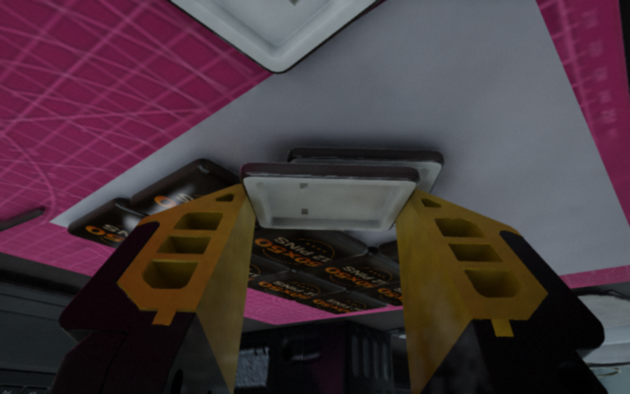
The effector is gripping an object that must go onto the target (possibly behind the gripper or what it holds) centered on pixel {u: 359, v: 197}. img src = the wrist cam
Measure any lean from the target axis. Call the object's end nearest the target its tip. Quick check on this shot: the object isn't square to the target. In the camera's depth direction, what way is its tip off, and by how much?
Toward the camera, 7°
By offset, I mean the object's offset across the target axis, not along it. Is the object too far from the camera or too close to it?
Too close to the camera, by 13.4 mm.
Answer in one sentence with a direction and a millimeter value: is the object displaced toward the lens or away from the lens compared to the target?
It is displaced 13.4 mm toward the lens.
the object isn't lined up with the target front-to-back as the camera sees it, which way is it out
forward, toward the camera
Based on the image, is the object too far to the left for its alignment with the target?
Yes
